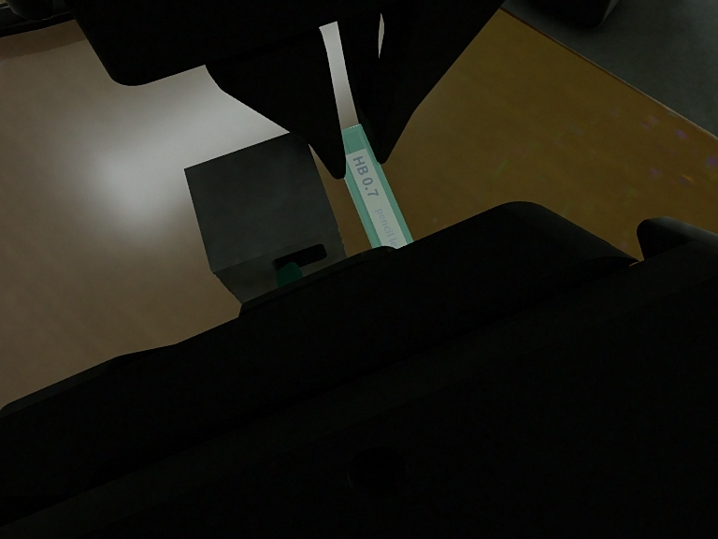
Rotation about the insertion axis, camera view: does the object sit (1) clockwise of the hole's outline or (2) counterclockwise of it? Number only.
2

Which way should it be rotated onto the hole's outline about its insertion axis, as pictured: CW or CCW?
CW

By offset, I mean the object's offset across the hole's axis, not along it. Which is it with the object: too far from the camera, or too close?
Too far from the camera, 1.5 mm.

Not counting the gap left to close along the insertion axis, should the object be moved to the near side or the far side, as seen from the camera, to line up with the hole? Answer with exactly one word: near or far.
near

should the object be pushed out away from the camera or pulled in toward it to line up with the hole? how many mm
pulled in toward the camera, 1.5 mm

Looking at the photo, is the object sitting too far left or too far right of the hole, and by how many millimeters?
Too far left, 3.8 mm

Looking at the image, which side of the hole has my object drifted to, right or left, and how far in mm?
Left, 3.8 mm
